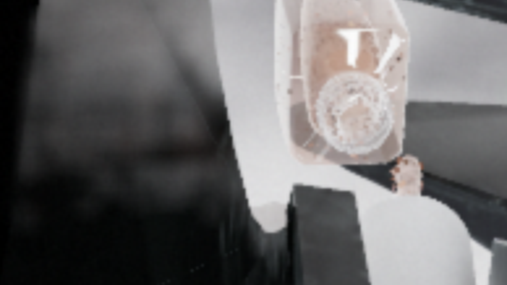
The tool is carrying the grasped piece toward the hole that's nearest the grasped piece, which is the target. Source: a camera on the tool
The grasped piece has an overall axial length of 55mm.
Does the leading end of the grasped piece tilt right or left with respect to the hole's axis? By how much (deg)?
right, 8°

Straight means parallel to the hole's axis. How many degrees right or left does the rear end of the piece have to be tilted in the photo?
8° right.

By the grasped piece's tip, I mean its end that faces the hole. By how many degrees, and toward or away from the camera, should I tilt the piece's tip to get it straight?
4 degrees, toward the camera.

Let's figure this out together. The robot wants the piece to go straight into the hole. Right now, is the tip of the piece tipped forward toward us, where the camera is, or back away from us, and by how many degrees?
Back away from us, 4 degrees.

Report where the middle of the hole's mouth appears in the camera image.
(358, 124)

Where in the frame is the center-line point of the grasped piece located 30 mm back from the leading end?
(408, 275)

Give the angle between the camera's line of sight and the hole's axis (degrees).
24°

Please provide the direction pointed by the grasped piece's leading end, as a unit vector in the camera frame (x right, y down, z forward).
[-0.04, -0.32, 0.95]

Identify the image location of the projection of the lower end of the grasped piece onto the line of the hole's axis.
(377, 185)

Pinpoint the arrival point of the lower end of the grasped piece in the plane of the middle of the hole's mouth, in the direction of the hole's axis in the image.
(384, 107)

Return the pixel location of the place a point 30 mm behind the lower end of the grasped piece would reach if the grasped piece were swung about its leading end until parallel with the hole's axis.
(450, 280)
